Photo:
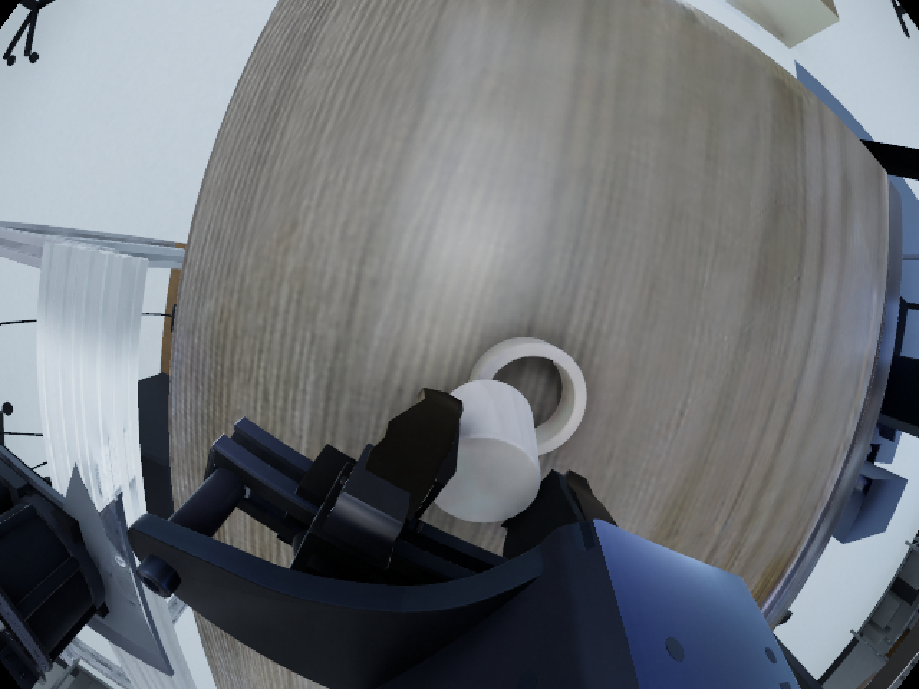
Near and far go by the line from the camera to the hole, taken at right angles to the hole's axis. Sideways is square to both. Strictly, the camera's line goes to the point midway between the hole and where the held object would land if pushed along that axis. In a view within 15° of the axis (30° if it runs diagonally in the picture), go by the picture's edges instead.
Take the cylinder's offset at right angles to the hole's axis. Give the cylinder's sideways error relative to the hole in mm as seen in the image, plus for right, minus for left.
-15.5 mm
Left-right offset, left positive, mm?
15.5 mm
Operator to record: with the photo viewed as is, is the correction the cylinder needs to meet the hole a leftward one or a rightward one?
Rightward
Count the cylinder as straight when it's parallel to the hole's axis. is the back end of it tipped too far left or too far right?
left
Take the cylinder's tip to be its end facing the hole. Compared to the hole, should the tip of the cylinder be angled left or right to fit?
Left.
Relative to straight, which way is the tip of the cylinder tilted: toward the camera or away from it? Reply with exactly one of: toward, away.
toward
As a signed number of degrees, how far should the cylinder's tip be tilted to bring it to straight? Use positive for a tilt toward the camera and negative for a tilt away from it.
-6°
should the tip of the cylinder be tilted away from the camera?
yes
